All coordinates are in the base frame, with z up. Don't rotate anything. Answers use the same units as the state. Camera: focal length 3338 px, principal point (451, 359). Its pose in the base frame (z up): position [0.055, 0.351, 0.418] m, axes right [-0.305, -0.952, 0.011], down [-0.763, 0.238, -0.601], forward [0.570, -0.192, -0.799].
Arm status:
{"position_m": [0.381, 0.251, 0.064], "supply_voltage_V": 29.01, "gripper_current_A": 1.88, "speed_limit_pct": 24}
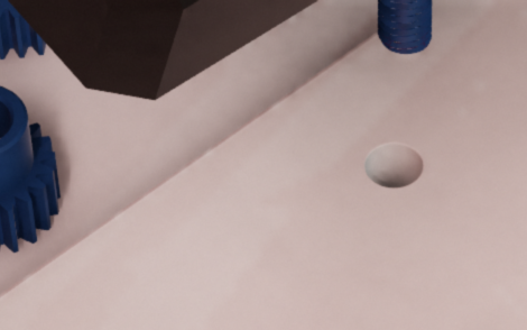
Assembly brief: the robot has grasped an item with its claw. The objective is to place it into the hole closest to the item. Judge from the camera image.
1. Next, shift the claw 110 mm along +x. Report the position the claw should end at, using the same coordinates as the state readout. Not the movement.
[0.491, 0.251, 0.064]
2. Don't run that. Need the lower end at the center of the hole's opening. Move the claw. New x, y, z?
[0.383, 0.252, 0.033]
